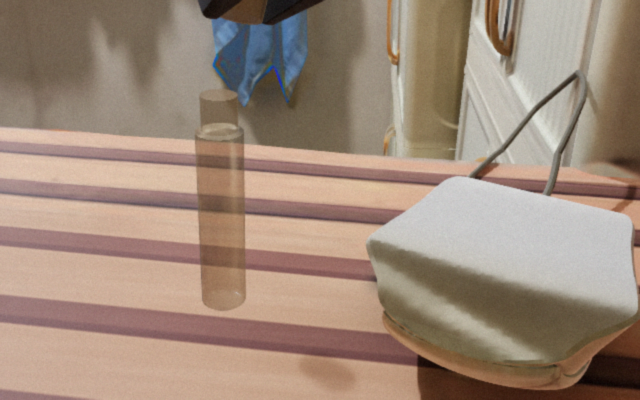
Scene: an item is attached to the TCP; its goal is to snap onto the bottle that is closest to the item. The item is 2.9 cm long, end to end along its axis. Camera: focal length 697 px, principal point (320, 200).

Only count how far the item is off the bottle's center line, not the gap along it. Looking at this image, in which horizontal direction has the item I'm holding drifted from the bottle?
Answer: To the right.

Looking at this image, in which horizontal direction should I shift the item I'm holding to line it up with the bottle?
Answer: To the left.

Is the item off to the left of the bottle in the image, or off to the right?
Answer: It's off to the right.

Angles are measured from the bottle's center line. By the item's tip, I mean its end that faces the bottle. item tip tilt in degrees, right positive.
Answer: -13

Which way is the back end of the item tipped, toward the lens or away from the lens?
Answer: Toward the lens

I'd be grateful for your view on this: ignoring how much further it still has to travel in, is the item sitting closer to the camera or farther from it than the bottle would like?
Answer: closer

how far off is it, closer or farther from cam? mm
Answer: closer, 8.3 mm

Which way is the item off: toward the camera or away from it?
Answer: Toward the camera, 8.3 mm.
